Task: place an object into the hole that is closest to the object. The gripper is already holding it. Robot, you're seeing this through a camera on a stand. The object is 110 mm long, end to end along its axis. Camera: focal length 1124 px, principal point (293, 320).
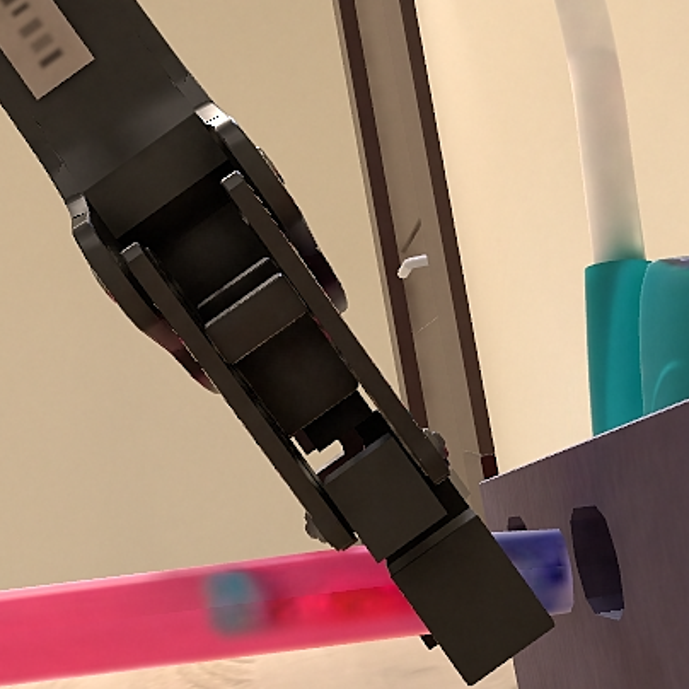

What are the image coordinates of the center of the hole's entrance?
(595, 561)

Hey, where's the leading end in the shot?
(556, 569)

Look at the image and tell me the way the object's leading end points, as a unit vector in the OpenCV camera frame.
[0.99, -0.10, -0.02]

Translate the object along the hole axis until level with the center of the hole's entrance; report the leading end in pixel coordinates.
(599, 562)

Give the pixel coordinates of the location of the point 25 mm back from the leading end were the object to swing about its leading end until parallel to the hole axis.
(398, 595)

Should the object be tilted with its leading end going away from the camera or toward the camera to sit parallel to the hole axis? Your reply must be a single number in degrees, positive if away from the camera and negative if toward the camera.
0

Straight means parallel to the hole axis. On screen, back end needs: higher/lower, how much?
Lower, 4°

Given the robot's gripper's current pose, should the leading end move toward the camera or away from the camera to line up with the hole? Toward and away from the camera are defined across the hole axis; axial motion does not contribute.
Away

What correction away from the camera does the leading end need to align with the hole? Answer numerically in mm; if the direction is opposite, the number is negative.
2.5

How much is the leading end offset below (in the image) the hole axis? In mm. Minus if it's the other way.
0.3

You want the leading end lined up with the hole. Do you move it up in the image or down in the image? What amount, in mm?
0.3 mm up

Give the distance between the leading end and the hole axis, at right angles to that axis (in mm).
2.5
